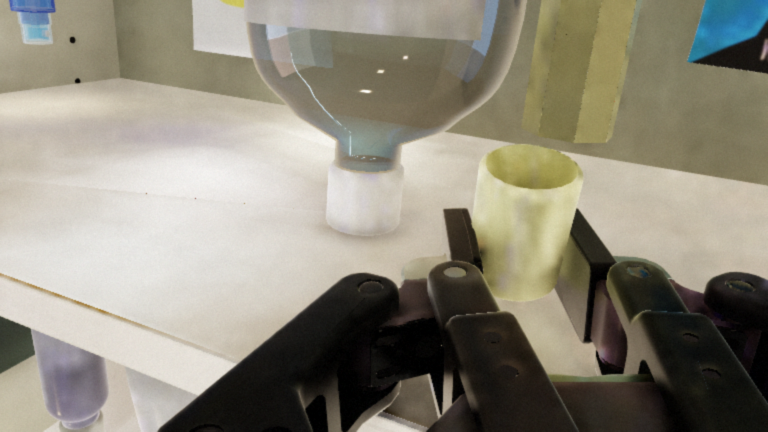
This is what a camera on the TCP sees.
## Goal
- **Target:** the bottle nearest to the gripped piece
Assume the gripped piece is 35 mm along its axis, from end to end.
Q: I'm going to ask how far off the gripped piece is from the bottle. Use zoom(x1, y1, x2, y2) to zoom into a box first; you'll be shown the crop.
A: zoom(360, 40, 680, 360)
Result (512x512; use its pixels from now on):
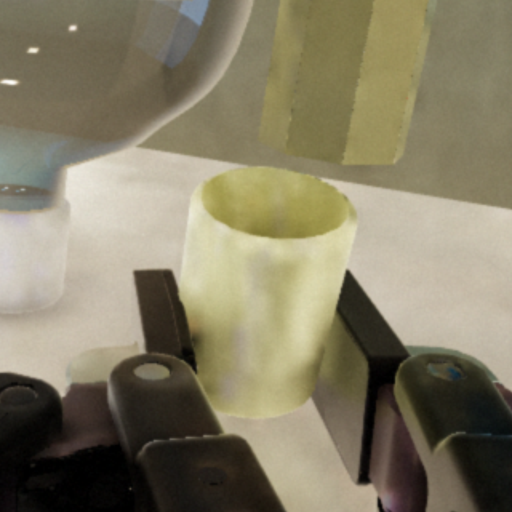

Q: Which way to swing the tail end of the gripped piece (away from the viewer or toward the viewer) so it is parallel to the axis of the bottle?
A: toward

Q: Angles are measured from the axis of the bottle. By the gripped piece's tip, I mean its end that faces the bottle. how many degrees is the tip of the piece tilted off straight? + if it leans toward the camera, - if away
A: +14°

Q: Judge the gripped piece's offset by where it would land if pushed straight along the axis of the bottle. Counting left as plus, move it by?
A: -7 mm

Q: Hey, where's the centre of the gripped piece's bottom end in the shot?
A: (274,200)

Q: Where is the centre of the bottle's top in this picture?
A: (330,148)

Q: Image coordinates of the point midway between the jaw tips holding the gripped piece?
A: (234,317)

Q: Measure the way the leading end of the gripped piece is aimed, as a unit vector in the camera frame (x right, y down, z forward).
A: [-0.01, -0.82, -0.57]

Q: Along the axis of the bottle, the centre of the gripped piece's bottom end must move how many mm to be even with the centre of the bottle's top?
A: 9 mm

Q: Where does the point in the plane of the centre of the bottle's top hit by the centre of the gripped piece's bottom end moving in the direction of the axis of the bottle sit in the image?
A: (283,142)

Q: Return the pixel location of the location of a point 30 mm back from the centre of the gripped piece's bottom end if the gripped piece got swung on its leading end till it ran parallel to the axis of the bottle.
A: (244,376)
